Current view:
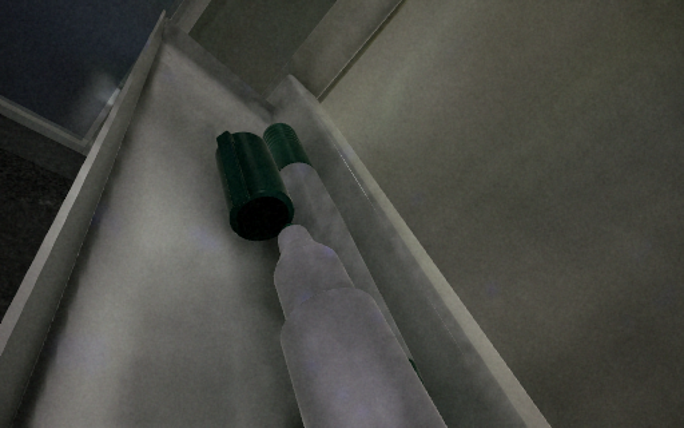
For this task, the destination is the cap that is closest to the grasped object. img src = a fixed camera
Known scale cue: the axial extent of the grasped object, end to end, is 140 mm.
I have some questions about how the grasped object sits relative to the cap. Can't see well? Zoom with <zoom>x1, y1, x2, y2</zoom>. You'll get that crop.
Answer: <zoom>140, 80, 420, 360</zoom>
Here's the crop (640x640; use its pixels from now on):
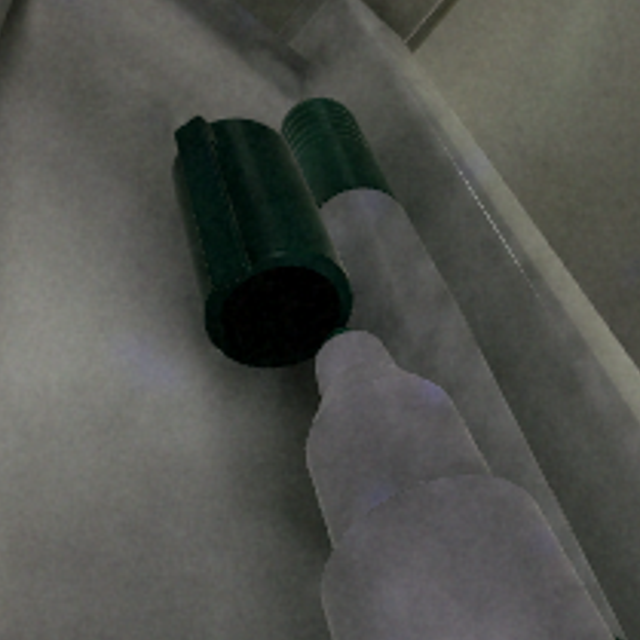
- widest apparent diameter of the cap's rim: 122 px
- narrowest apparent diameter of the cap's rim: 90 px
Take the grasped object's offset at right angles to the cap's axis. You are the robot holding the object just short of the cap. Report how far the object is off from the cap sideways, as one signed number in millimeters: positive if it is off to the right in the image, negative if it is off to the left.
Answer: +5 mm
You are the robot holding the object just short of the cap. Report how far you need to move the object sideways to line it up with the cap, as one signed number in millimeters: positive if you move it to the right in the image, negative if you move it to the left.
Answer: -5 mm
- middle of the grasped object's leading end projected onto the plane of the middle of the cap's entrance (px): [310, 262]
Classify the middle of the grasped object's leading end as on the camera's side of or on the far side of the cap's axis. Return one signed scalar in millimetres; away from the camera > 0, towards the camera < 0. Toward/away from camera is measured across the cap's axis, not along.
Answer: -6
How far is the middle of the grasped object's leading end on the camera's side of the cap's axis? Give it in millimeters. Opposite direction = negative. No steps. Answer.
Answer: 6
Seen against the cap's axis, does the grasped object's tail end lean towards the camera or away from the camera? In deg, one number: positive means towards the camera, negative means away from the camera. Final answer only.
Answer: 6
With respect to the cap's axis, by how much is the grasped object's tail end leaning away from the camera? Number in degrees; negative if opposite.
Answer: -6
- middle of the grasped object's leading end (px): [340, 336]
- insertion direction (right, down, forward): [-0.35, -0.61, 0.70]
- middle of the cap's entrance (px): [282, 314]
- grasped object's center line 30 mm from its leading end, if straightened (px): [438, 583]
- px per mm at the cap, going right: 8.7
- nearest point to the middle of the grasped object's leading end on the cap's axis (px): [307, 390]
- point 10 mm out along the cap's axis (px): [301, 371]
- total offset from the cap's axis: 8 mm
